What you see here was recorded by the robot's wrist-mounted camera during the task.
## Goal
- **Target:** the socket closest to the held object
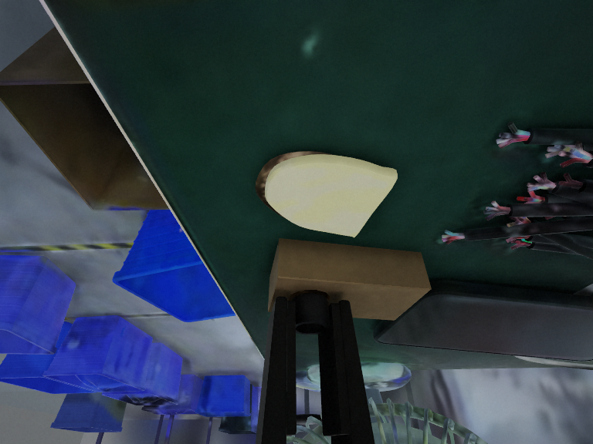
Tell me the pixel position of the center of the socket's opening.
(309, 298)
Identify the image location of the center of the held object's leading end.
(309, 301)
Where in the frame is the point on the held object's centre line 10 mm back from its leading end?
(310, 326)
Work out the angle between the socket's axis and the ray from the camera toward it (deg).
66 deg
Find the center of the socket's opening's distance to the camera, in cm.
13.3 cm
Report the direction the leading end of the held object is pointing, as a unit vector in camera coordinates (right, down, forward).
[-0.02, -0.79, 0.61]
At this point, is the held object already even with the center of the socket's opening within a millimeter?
No
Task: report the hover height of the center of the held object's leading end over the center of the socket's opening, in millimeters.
2.7 mm
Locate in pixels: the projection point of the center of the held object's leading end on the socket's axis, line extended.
(309, 305)
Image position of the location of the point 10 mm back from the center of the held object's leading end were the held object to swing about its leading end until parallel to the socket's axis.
(309, 326)
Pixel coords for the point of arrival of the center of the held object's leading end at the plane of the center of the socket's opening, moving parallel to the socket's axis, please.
(308, 294)
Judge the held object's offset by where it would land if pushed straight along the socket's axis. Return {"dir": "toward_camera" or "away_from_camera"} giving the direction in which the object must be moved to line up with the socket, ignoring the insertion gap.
{"dir": "away_from_camera"}
